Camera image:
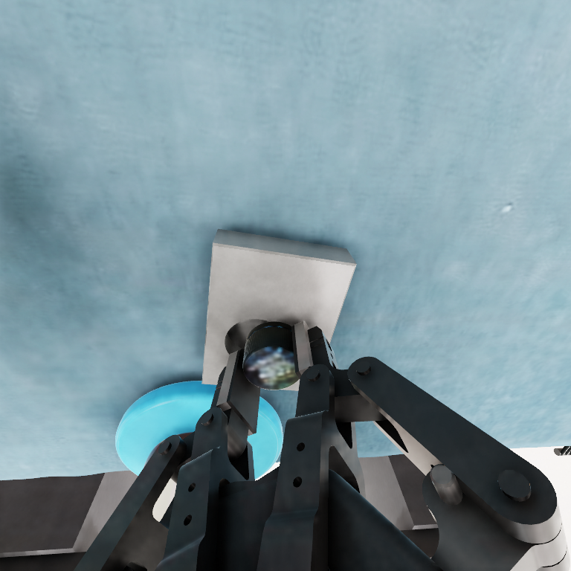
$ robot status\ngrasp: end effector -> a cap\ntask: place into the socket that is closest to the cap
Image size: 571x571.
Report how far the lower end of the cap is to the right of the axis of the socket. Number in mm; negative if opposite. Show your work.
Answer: Leading end at (274, 343), socket at (255, 343)
Gap along the axis ≈ 0.5 mm
Pushed straight in, it lands at (274, 343)
Its miss has a component of 18.3 px to the right
Scale that way ≈ 1.87 px/mm
Offset = 18.3 / 1.87 = 9.8 mm
So: 9.8

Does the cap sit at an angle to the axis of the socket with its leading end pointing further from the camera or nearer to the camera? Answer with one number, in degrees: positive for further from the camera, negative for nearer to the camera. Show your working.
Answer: If it were straight, the cap would be seen about 41° from end-on
It's seen about 41° from end-on
Its rear end leans 41 - 41 = 0°
So: 0

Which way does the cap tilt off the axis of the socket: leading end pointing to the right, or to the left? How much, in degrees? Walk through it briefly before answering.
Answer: Leading end at (274, 343)
10 mm back along its center line: (274, 356)
If it were straight, that would be at (274, 356)
The difference has a component of 0.2 px to the left
At about 1.98 px/mm, that's 0.2 / 1.98 = 0.1 mm
Its rear end leans asin(0.1 / 10) = 1° that way, so its leading end points to the right
So: 1° right

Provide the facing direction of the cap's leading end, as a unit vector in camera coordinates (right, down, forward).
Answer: [-0.06, -0.49, 0.87]

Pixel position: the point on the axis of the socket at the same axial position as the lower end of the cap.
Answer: (255, 344)
